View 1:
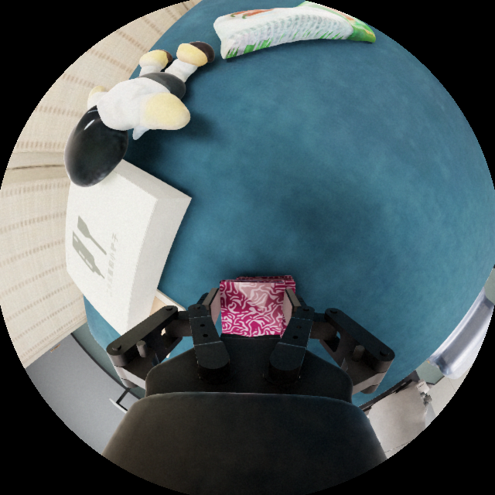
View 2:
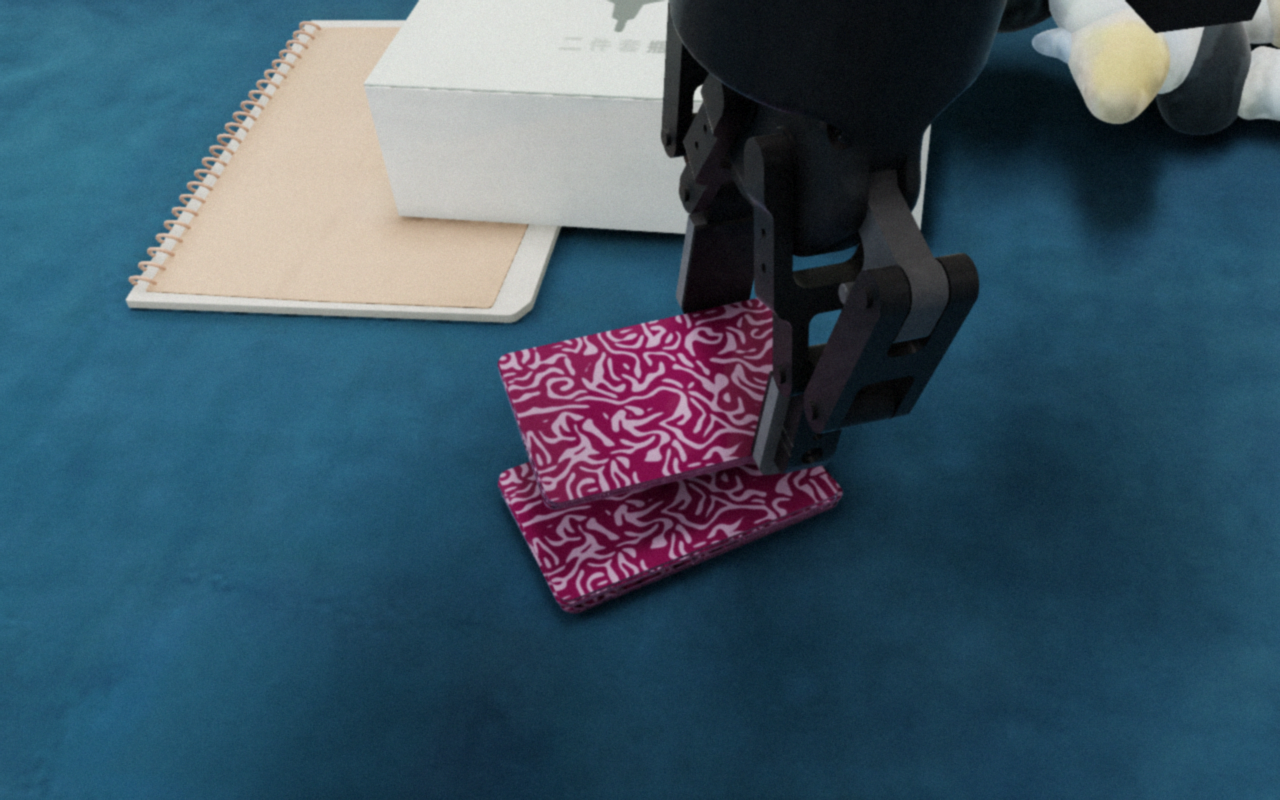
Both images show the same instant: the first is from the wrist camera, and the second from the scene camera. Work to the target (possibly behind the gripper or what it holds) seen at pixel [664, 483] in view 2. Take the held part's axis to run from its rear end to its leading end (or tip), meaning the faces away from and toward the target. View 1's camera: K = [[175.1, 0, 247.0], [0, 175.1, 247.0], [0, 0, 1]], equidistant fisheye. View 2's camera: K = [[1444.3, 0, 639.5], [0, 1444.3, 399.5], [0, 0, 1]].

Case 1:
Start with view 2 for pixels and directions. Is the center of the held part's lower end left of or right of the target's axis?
right

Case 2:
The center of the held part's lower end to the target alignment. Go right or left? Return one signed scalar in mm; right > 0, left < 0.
-3.4

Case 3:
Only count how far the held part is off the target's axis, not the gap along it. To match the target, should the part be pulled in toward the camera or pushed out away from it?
Pulled in

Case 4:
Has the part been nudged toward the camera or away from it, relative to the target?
Away from it

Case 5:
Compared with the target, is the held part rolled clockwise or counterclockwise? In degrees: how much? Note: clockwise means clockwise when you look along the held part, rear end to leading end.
5 deg clockwise

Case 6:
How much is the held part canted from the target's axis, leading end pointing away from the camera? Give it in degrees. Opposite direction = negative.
8
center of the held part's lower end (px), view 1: (250,320)
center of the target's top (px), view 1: (266,315)
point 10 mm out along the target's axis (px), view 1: (265,321)
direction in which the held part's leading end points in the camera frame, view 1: [0.04, -0.20, 0.98]
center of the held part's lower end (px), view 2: (665,402)
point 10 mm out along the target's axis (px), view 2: (661,459)
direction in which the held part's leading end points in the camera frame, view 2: [-0.03, 0.64, 0.76]
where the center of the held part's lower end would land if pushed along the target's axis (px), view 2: (671,447)
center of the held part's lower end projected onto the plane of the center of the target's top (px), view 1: (254,309)
